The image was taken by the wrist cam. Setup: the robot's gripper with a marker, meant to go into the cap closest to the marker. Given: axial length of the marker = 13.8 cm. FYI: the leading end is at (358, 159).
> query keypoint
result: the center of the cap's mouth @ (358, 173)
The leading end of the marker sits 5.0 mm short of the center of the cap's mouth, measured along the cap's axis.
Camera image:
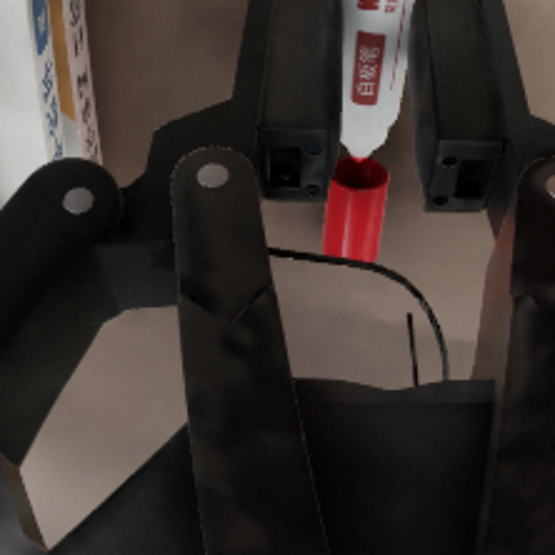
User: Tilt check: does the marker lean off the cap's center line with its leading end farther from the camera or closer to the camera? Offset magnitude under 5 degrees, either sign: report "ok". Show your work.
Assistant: If it were straight, the marker would be seen about 54° from end-on
It's seen about 32° from end-on
Its rear end leans 54 - 32 = 22° closer to the camera, so its leading end points farther from the camera
=> Farther

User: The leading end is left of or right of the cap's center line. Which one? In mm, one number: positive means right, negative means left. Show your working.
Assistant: Leading end at (358, 159), cap at (358, 173)
Gap along the axis ≈ 5.0 mm
Pushed straight in, it lands at (357, 174)
Its miss has a component of 1.4 px left
Scale that way ≈ 3.69 px/mm
Offset = 1.4 / 3.69 = 0.4 mm
=> -0.4

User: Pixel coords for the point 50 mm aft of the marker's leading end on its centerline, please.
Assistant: (373, 36)
